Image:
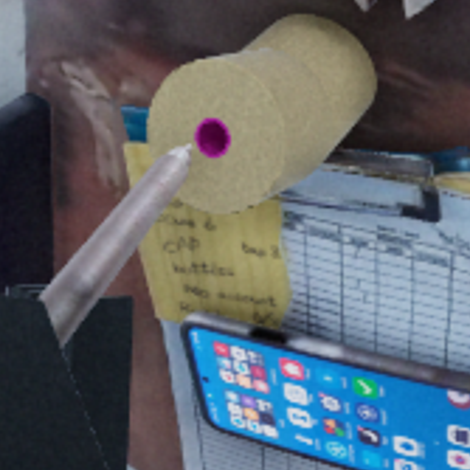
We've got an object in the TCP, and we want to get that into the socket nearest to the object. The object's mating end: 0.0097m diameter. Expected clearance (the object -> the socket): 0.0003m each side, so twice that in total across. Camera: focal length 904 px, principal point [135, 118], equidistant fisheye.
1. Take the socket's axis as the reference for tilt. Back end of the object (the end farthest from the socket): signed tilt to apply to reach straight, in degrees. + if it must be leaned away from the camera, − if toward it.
11°
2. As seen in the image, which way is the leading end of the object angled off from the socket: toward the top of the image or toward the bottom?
top
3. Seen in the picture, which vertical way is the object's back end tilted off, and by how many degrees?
Down, 13°
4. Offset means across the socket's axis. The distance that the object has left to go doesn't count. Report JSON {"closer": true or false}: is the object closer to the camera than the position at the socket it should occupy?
{"closer": true}
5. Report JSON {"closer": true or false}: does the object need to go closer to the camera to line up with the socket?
{"closer": false}
